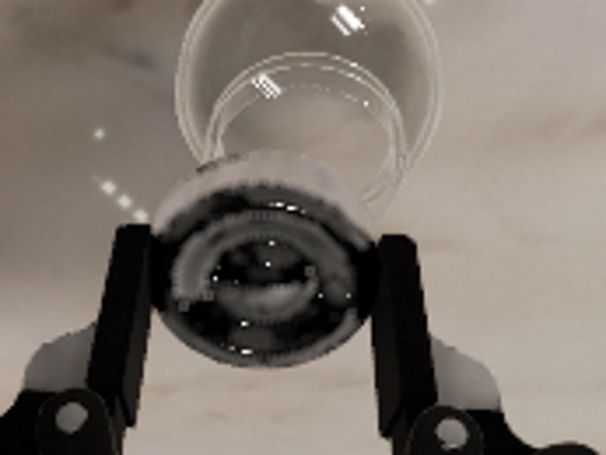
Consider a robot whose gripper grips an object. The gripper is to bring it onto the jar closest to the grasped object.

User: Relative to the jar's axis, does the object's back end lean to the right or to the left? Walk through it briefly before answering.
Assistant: Leading end at (263,249)
10 mm back along its center line: (263,275)
If it were straight, that would be at (260,277)
The difference has a component of 3.2 px to the right
At about 4.52 px/mm, that's 3.2 / 4.52 = 0.7 mm
Its back end leans asin(0.7 / 10) = 4° that way, so its leading end points to the left
So: right

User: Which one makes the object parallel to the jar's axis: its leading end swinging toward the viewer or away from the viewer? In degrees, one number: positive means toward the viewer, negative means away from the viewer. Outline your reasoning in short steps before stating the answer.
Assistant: Leading end at (263,249)
10 mm back along its center line: (263,275)
If it were straight, that would be at (260,277)
The difference has a component of 1.4 px toward the viewer
At about 3.49 px/mm, that's 1.4 / 3.49 = 0.4 mm
Its back end leans asin(0.4 / 10) = 2° that way, so its leading end points away from the viewer
So: 2

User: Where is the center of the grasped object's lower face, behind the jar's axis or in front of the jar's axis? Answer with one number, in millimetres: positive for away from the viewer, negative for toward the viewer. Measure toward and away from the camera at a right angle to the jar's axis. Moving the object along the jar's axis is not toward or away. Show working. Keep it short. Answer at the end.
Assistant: Leading end at (263,249), jar at (304,172)
Gap along the axis ≈ 10.9 mm
Pushed straight on, it lands at (266,222)
Its miss has a component of 52.9 px away from the viewer
Scale that way ≈ 3.47 px/mm
Offset = 52.9 / 3.47 = 15.2 mm
So: 15.2
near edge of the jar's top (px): (313,77)
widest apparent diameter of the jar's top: 203 px
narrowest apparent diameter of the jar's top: 172 px
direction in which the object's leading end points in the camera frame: [0.01, -0.51, 0.86]
